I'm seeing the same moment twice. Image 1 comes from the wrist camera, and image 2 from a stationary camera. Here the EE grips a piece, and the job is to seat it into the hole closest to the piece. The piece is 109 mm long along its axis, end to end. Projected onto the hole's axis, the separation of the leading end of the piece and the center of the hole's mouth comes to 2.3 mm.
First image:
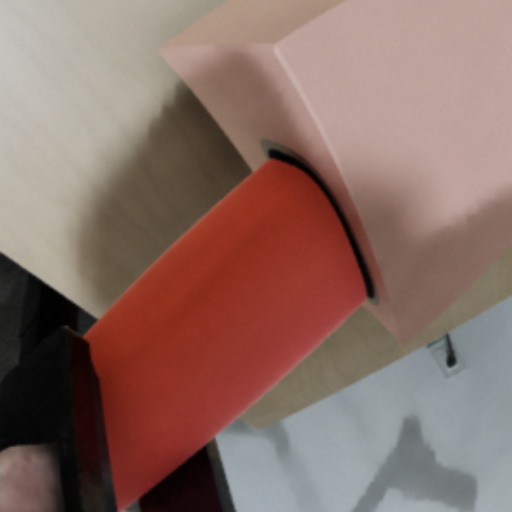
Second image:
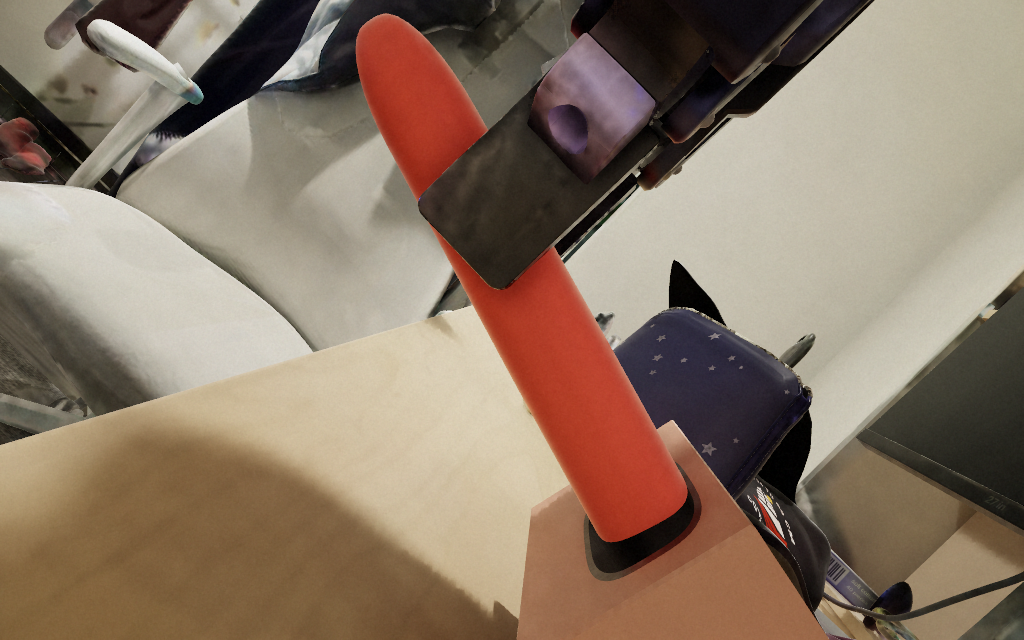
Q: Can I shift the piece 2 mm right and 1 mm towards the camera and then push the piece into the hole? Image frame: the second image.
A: Not yet. That move goes the wrong way. Swing the piece's back end 5° left, pivoting on its leading end. Shift the piece 2 mm left and 1 mm towards the camera. Then push it straight in.
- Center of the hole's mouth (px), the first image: (327,229)
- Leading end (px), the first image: (322,235)
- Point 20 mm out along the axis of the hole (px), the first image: (259,287)
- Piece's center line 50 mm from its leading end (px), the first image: (150,395)
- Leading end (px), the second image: (637,495)
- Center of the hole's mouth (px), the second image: (636,511)
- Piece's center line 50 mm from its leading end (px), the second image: (518,279)
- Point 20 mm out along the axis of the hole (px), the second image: (581,429)
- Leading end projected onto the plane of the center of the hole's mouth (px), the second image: (643,504)
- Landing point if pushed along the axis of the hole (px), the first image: (330,229)
